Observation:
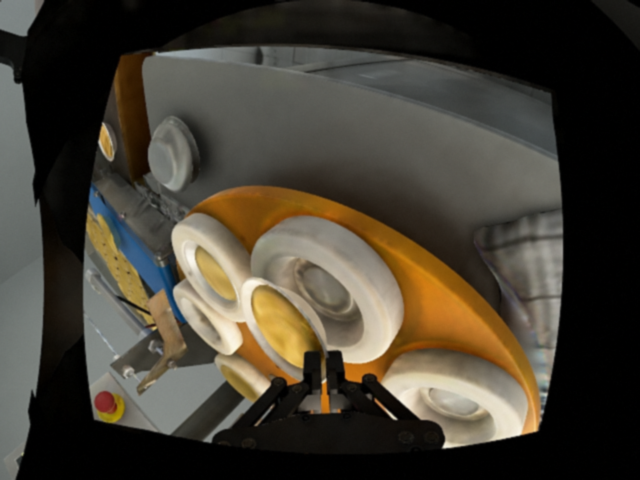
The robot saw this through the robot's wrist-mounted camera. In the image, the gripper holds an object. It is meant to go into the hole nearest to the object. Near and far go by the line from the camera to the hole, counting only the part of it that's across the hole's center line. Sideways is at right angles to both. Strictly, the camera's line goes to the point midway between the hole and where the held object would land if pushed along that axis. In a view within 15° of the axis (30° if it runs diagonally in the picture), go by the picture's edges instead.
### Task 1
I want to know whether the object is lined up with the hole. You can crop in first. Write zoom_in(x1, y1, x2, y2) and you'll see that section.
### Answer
zoom_in(200, 200, 390, 390)
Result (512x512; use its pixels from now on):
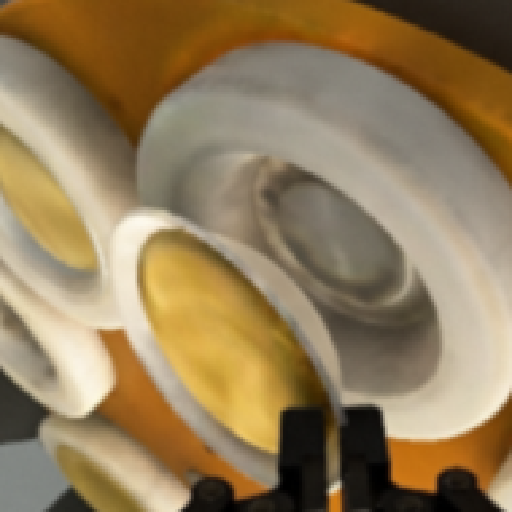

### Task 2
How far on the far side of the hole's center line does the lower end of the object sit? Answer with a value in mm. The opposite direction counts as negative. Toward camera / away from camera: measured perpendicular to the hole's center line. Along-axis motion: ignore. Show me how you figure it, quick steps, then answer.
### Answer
Leading end at (261, 328), hole at (304, 285)
Gap along the axis ≈ 12.0 mm
Pushed straight in, it lands at (293, 295)
Its miss has a component of 15.0 px farther from the camera
Scale that way ≈ 2.27 px/mm
Offset = 15.0 / 2.27 = 6.6 mm
Answer: 6.6

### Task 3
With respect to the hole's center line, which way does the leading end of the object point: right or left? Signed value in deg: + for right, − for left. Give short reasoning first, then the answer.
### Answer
Leading end at (261, 328)
10 mm back along its center line: (230, 352)
If it were straight, that would be at (234, 356)
The difference has a component of 6.0 px left
At about 4.56 px/mm, that's 6.0 / 4.56 = 1.3 mm
Its rear end leans asin(1.3 / 10) = 7° that way, so its leading end points right
Answer: 7

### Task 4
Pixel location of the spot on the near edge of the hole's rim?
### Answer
(371, 215)

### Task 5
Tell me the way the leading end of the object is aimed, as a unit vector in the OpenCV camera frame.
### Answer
[0.66, -0.39, 0.64]

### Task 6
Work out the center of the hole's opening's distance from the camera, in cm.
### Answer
20.0 cm

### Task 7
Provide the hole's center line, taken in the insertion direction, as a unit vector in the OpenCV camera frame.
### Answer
[0.57, -0.50, 0.65]
